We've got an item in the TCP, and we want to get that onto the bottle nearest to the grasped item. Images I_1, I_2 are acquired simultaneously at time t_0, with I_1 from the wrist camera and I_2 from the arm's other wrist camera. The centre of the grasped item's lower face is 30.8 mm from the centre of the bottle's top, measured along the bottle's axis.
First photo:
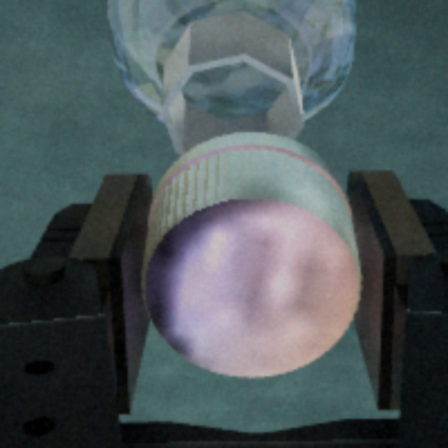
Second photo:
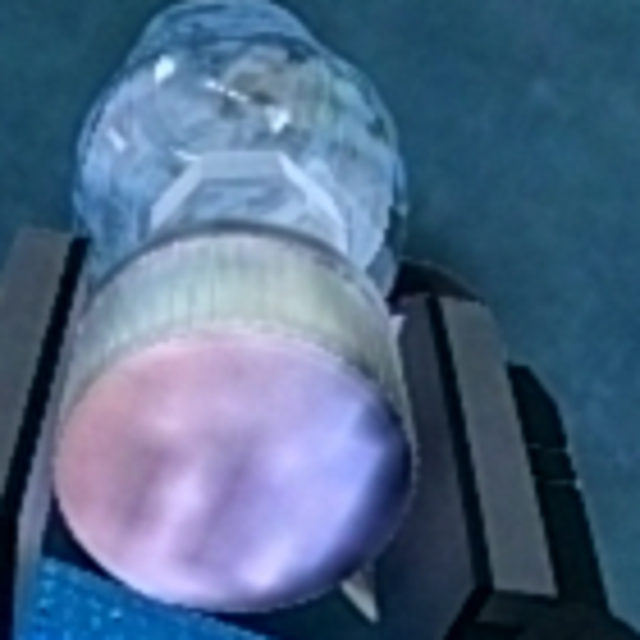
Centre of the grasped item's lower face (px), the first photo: (250, 223)
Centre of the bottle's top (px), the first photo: (233, 117)
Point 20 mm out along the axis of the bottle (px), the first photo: (234, 182)
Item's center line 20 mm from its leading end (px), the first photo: (251, 293)
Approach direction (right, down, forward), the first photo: [-0.02, -0.60, 0.80]
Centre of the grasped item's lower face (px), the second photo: (234, 362)
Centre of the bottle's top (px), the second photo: (248, 273)
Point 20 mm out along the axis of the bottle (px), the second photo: (255, 329)
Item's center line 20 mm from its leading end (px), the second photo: (234, 488)
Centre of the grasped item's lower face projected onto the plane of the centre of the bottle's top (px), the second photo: (228, 269)
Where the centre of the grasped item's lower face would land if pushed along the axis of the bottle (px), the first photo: (247, 117)

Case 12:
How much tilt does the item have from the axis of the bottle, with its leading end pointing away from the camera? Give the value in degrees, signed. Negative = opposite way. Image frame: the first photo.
10

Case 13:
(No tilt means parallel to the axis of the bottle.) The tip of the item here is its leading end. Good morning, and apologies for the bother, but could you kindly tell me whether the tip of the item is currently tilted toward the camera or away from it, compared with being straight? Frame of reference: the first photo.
Away

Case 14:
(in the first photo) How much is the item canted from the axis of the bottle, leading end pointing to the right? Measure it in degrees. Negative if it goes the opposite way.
1

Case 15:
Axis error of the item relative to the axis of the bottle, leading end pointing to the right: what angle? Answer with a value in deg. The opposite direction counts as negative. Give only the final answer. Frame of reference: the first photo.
1

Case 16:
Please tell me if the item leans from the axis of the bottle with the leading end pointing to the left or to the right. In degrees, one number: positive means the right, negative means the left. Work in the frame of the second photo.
2
